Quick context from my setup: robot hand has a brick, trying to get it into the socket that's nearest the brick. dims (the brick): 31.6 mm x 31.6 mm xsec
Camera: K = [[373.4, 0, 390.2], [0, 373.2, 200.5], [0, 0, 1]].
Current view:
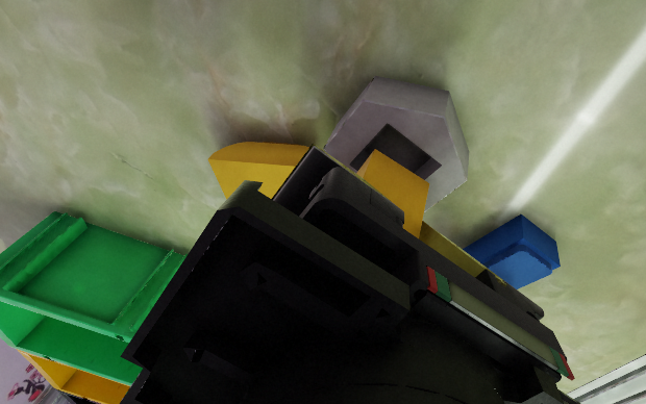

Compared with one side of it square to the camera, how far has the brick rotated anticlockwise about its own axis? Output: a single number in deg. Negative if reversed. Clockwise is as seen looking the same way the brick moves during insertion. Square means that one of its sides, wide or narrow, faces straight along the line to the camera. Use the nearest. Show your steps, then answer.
Across its leading end, its midline runs from (359, 169) to (412, 201)
Square to the camera, that would run from (356, 175) to (416, 195)
So it's rolled about 17° clockwise
So: -17

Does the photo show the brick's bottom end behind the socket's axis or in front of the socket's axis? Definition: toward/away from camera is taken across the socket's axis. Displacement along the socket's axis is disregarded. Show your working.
Leading end at (386, 185), socket at (394, 165)
Gap along the axis ≈ 2.6 mm
Pushed straight in, it lands at (387, 182)
Its miss has a component of 18.7 px away from the viewer
Scale that way ≈ 1.55 px/mm
Offset = 18.7 / 1.55 = 12.1 mm
So: behind

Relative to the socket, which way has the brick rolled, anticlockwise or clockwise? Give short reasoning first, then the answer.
Across its leading end, its midline runs from (359, 169) to (412, 201)
Matched to the socket, that would run from (360, 167) to (410, 203)
So it's rolled about 5° anticlockwise
So: anticlockwise

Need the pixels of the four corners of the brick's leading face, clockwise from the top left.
(375, 148), (430, 183), (395, 217), (345, 187)

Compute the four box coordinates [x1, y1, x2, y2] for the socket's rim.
[348, 122, 442, 200]

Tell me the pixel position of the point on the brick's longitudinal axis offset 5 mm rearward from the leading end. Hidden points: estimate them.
(384, 192)

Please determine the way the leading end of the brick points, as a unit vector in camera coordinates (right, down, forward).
[0.20, -0.66, 0.72]

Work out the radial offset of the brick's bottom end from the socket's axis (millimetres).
12.1 mm
